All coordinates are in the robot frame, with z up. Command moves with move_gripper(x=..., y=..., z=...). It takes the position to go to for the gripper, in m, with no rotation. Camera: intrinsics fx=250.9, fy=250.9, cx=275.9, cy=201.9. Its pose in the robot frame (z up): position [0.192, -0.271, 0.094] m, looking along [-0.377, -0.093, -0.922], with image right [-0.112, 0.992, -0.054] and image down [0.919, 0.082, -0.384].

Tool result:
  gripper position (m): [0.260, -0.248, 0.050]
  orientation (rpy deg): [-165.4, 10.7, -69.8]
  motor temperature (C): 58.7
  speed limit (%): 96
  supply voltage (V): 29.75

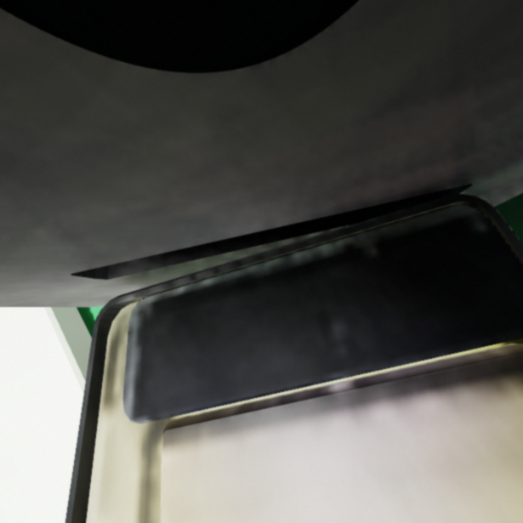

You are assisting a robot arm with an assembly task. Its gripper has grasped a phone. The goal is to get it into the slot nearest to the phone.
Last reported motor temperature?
58.7 C
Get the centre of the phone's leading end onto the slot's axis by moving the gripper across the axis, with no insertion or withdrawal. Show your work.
Now at [0.260, -0.248, 0.050]
Move by [-0.001, 0.002, 0.000]
x: 0.260 - 0.001 = 0.259
y: -0.248 + 0.002 = -0.246
z: 0.050 + 0.000 = 0.050
Answer: move_gripper(x=0.259, y=-0.246, z=0.050)
